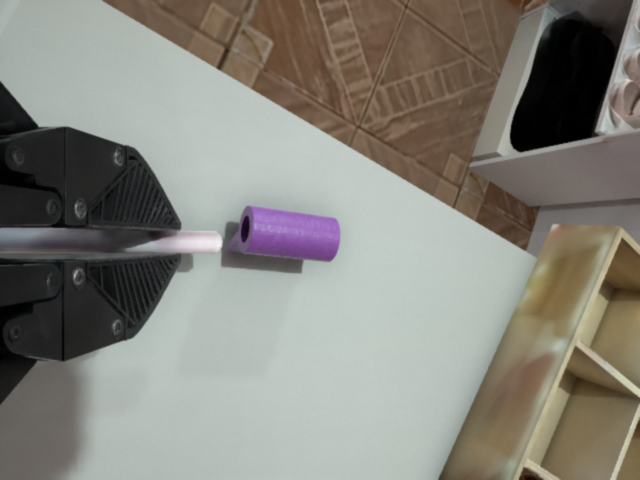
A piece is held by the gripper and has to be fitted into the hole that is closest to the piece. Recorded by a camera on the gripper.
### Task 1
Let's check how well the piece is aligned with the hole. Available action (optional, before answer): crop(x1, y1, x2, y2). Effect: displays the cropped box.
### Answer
crop(150, 150, 310, 310)
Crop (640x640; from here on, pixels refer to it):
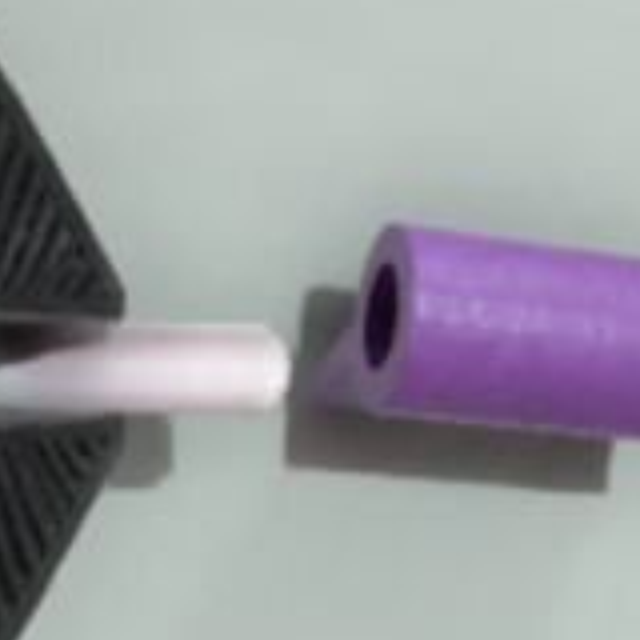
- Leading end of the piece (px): [283, 369]
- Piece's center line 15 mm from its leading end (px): [133, 368]
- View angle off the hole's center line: 73°
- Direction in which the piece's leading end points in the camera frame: [0.90, 0.01, 0.43]
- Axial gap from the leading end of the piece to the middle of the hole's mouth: 0.0129 m
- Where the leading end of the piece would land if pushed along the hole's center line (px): [404, 383]
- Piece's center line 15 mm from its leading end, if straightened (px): [134, 353]
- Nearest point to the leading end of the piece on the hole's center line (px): [265, 302]

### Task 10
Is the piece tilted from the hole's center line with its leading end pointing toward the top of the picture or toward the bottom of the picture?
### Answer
Up

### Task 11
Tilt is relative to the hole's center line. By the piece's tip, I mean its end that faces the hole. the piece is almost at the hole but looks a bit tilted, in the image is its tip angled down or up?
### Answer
its tip is angled up.

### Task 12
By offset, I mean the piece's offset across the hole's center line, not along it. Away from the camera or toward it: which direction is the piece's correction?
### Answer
Away from the camera.

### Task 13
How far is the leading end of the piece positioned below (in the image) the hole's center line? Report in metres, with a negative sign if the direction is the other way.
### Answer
0.0068

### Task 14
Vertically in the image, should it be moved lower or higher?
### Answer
Higher
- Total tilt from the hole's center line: 6°
